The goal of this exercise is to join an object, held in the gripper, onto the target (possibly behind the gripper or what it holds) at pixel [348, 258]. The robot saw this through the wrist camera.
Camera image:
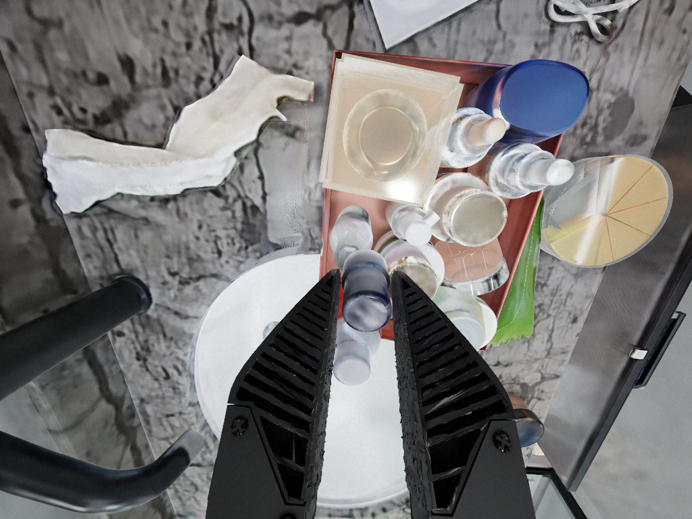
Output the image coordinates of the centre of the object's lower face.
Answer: (364, 269)
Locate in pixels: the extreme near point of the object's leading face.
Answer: (366, 249)
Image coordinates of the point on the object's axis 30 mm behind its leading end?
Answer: (366, 306)
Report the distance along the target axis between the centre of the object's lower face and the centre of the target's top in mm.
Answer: 15.3 mm
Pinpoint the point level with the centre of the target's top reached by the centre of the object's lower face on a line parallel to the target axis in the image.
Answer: (364, 258)
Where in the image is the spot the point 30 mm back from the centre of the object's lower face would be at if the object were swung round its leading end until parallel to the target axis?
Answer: (365, 300)
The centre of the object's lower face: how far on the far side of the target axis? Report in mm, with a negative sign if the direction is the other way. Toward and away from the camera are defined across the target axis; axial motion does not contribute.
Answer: -0.5
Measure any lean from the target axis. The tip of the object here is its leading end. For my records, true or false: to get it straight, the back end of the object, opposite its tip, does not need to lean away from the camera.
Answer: True
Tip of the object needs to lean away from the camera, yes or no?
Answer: Yes
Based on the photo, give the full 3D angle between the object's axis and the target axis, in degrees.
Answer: 4.8 degrees
